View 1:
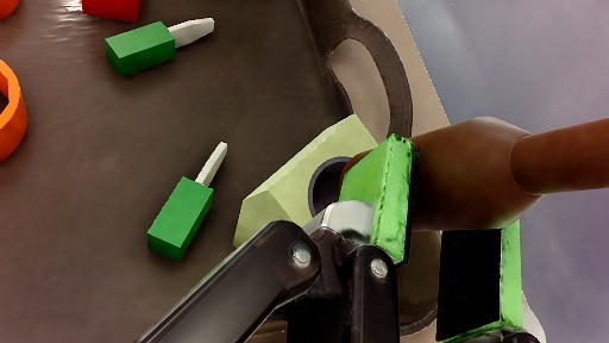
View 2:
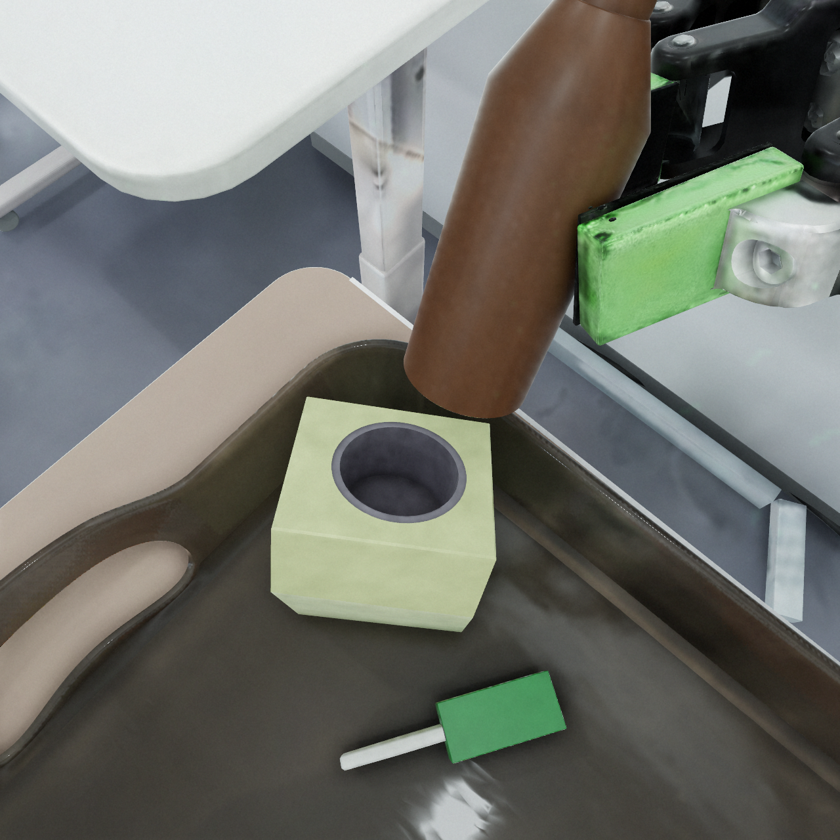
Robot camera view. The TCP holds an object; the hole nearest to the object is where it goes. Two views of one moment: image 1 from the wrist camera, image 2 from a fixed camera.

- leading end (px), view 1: (375, 191)
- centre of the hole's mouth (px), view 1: (347, 199)
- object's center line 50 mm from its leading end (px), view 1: (470, 175)
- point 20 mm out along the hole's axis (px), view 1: (373, 191)
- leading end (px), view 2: (465, 375)
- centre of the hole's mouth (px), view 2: (399, 468)
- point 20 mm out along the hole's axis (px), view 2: (411, 412)
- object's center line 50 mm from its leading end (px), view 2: (551, 150)
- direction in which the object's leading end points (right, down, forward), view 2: [-0.25, 0.73, 0.64]
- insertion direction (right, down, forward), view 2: [-0.16, 0.72, 0.67]
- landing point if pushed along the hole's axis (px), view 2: (436, 485)
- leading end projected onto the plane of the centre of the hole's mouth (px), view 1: (325, 206)

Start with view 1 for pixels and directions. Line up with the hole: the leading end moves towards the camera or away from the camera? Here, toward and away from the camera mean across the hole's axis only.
away

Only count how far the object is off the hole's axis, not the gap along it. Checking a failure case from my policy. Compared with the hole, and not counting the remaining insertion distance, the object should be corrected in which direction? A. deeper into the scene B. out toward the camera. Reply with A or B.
A

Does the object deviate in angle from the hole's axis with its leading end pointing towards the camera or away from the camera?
away

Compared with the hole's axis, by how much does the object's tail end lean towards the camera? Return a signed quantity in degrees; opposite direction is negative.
4

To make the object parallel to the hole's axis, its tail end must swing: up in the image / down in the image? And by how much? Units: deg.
up, 4 deg

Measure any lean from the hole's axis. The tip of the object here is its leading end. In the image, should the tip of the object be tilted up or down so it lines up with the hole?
down

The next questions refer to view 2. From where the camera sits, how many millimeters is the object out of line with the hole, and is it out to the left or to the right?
10.2 mm, to the right

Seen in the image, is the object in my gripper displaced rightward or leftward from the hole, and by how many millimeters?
Rightward, 10.2 mm
